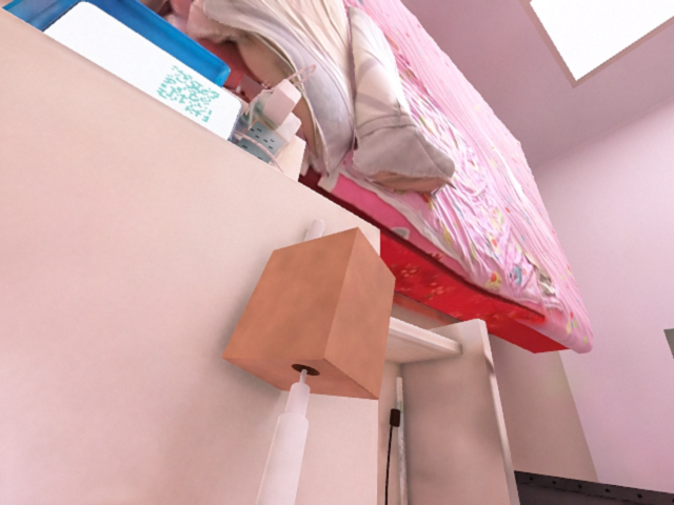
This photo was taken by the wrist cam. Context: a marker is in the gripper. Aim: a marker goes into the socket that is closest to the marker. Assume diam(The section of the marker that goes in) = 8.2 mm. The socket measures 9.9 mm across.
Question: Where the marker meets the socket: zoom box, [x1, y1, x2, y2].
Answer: [240, 340, 370, 470]
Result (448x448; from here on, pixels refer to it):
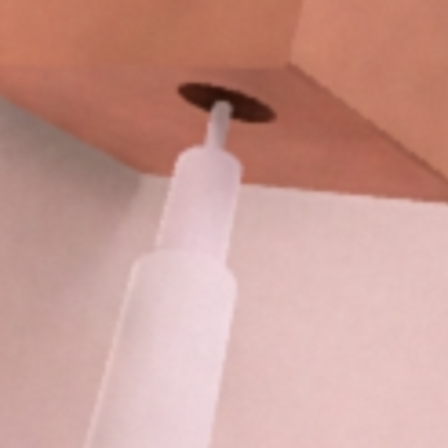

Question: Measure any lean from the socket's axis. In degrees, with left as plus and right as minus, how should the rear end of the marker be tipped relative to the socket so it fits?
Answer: +4°

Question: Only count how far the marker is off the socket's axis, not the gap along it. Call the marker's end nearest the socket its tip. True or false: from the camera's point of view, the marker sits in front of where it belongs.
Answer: True

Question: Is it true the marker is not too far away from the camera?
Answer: Yes

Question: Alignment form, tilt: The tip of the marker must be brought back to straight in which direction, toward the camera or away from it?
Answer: The tip must be brought back 20° toward the camera.

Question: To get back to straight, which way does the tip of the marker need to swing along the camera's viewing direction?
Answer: Toward the camera

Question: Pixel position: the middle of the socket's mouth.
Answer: [226, 103]

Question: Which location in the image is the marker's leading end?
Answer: [223, 102]

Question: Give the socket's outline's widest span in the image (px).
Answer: 104 px

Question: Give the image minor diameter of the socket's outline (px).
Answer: 28 px

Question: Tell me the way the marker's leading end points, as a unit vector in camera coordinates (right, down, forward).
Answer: [0.10, -0.53, 0.84]

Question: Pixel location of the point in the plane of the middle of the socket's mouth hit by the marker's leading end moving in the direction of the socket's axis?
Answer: [227, 88]

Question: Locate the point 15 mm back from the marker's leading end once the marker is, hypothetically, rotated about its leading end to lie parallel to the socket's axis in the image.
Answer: [168, 287]
